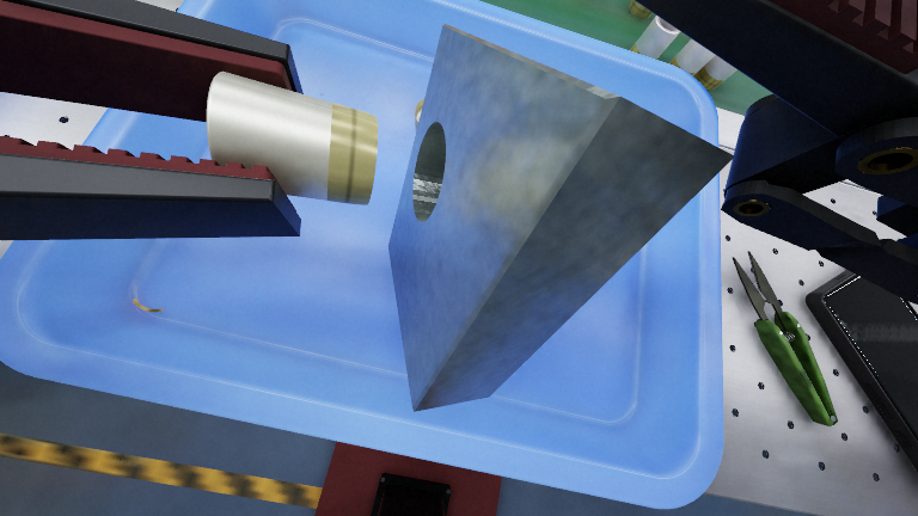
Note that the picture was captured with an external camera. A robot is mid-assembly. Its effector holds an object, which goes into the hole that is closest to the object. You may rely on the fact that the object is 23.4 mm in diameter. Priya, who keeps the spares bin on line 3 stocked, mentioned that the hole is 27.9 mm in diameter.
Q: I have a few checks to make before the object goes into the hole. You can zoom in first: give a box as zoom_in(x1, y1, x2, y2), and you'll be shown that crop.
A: zoom_in(120, 0, 460, 340)
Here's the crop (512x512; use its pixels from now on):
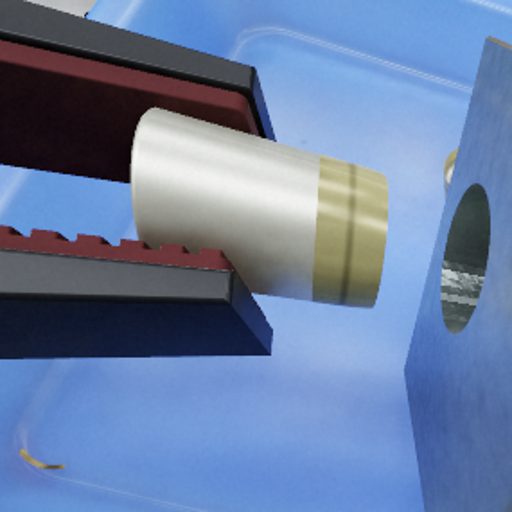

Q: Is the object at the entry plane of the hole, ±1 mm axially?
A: no
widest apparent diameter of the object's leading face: 136 px
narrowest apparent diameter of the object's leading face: 17 px
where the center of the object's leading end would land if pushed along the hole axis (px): (459, 261)

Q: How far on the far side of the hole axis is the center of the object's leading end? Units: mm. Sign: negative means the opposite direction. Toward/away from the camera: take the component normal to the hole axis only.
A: 1.6
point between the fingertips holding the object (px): (238, 222)
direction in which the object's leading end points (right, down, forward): [0.89, 0.05, 0.45]
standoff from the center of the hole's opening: 15.6 mm
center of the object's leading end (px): (376, 244)
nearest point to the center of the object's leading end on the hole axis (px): (377, 243)
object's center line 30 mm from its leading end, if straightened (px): (162, 198)
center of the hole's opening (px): (461, 261)
